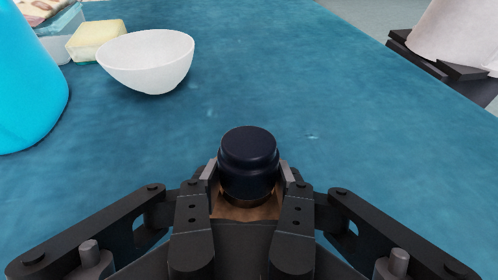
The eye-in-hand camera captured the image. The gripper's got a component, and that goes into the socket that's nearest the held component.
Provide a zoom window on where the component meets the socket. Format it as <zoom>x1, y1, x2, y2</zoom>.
<zoom>170, 110, 310, 250</zoom>
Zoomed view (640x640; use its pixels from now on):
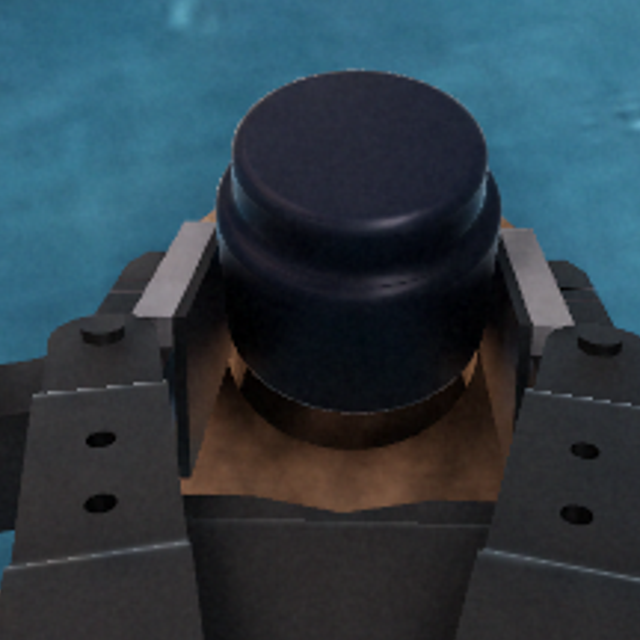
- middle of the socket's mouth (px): (352, 333)
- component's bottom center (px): (356, 312)
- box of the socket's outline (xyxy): [227, 235, 477, 450]
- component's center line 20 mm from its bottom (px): (358, 218)
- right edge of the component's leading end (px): (483, 313)
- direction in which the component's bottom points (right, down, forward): [-0.02, 0.79, 0.62]
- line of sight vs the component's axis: 42°
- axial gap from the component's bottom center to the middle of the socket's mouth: 9.4 mm
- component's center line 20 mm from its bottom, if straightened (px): (355, 232)
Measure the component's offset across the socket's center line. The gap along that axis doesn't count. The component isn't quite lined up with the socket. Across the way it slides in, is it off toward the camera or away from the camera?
toward
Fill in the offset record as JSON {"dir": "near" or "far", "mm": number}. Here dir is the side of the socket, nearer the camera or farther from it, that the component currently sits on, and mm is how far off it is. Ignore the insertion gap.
{"dir": "near", "mm": 2.4}
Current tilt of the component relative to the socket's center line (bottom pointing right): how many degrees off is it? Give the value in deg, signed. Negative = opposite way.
-1
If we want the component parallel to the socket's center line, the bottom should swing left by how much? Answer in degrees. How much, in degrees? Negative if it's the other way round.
-1
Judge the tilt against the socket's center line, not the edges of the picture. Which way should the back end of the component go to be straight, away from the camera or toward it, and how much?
Toward the camera, 8 degrees.
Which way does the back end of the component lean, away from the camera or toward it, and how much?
Away from the camera, 8 degrees.
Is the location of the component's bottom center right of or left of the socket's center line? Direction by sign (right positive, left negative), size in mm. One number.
0.6
